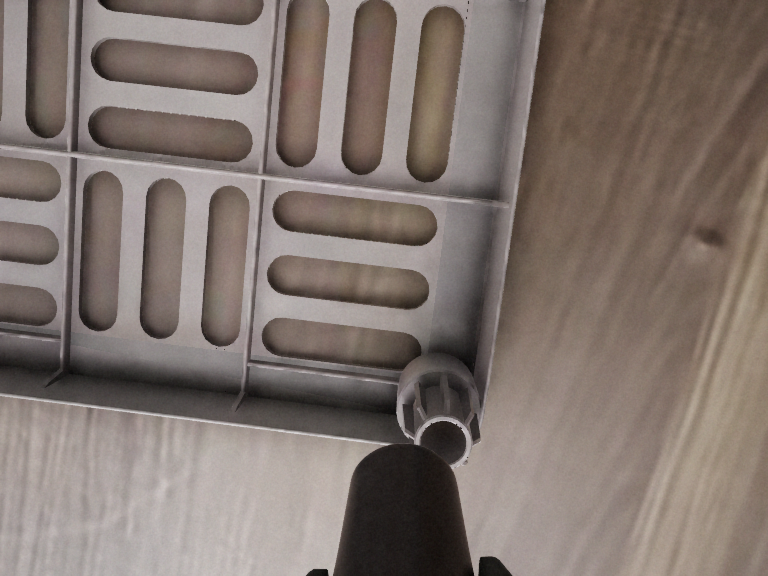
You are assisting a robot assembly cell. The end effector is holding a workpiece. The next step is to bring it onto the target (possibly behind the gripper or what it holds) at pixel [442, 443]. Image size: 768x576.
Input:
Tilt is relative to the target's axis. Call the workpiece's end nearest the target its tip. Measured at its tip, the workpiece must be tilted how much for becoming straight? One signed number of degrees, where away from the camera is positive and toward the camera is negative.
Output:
+13°

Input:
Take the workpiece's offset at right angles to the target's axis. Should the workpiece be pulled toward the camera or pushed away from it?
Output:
pulled

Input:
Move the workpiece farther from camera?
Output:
No

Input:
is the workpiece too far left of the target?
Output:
yes
